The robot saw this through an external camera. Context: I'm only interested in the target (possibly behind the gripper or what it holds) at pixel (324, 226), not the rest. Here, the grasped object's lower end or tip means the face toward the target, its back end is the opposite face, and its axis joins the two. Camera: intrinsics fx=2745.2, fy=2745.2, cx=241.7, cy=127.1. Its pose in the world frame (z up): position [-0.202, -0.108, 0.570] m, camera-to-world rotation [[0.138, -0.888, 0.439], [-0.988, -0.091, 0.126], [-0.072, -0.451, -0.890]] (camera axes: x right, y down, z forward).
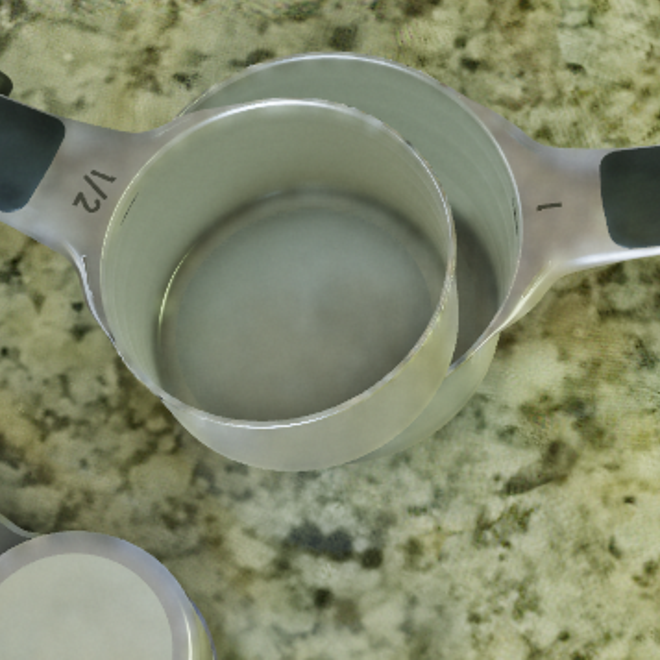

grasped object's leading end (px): [303, 327]
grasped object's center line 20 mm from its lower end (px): [287, 287]
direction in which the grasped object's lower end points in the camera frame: [0.19, 0.47, 0.86]
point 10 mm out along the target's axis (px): [322, 207]
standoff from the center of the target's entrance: 6.4 mm
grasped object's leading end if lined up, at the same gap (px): [323, 214]
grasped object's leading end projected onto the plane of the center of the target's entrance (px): [305, 338]
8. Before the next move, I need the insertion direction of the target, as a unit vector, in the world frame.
[0.00, 0.00, -1.00]
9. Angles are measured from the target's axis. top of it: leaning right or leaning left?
left
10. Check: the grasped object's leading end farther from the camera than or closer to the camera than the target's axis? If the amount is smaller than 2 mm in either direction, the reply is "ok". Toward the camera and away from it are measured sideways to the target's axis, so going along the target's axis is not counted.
closer
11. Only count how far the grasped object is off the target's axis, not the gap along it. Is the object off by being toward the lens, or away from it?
Toward the lens, 25.4 mm.
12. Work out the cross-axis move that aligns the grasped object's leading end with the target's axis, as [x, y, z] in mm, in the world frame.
[26.4, -0.9, 0.0]
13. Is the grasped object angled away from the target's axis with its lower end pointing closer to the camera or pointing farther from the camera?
closer
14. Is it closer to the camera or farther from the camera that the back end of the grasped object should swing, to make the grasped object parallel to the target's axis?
closer
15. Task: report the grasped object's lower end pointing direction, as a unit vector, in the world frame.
[-0.01, -0.12, -0.99]
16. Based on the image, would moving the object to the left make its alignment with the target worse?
Yes
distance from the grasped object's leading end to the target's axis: 26.4 mm
